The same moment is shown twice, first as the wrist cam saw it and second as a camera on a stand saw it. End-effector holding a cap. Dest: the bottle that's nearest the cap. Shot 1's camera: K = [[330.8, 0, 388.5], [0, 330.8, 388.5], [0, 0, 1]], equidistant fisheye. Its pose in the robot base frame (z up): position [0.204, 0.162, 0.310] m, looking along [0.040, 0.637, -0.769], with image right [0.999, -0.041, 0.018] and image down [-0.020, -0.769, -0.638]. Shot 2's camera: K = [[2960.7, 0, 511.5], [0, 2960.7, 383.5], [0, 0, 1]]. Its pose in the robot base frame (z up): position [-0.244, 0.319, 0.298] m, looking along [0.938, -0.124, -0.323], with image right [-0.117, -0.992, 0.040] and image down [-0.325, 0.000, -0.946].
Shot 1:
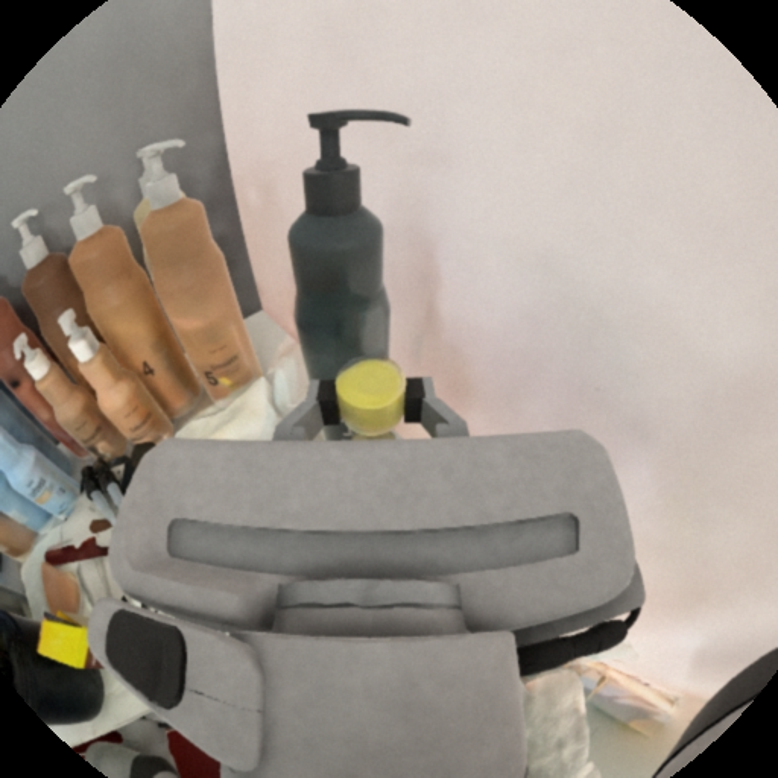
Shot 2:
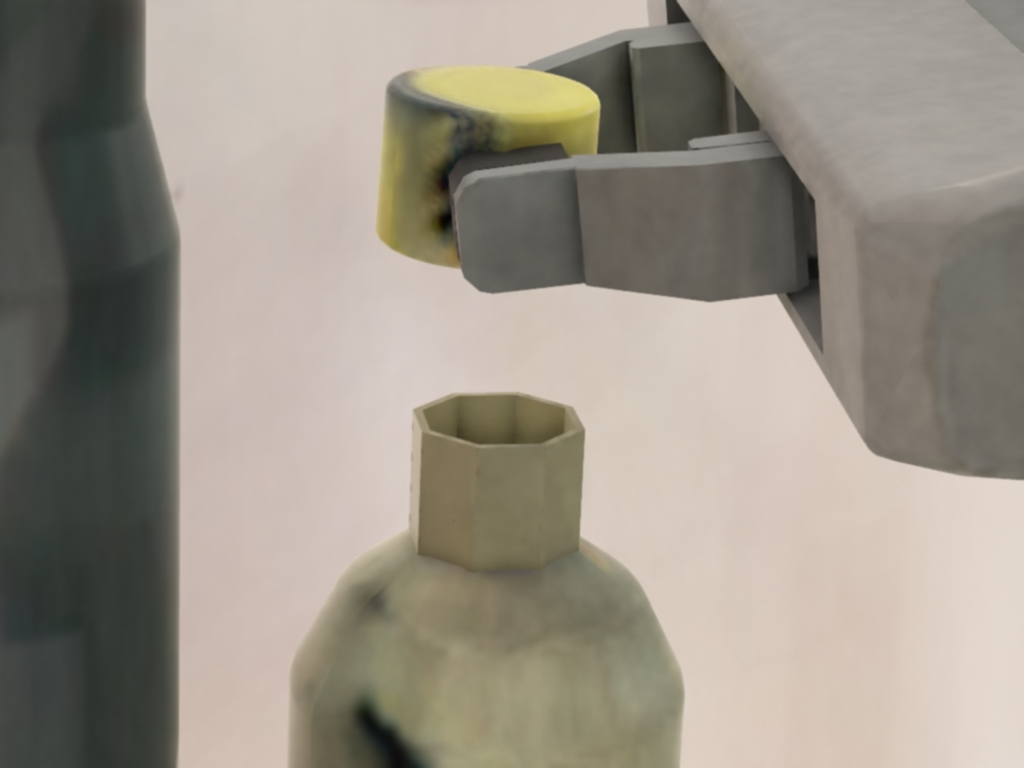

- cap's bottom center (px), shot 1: (372, 409)
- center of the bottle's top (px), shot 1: (373, 443)
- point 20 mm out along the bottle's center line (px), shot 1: (373, 425)
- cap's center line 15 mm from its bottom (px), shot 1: (371, 391)
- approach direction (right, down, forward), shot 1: [-0.02, 0.64, 0.77]
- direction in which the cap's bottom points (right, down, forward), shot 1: [-0.01, 0.61, 0.79]
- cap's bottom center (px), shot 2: (481, 242)
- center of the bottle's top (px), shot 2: (498, 419)
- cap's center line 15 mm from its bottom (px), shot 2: (488, 150)
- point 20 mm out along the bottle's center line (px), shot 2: (503, 300)
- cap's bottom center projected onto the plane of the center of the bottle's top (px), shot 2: (475, 419)
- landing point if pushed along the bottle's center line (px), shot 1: (373, 438)
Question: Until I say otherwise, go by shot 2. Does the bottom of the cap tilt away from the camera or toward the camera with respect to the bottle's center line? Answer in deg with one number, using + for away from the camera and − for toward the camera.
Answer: 0
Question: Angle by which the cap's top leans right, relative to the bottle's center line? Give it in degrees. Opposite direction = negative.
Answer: 2
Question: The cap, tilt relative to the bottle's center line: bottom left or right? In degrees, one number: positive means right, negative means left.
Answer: -2
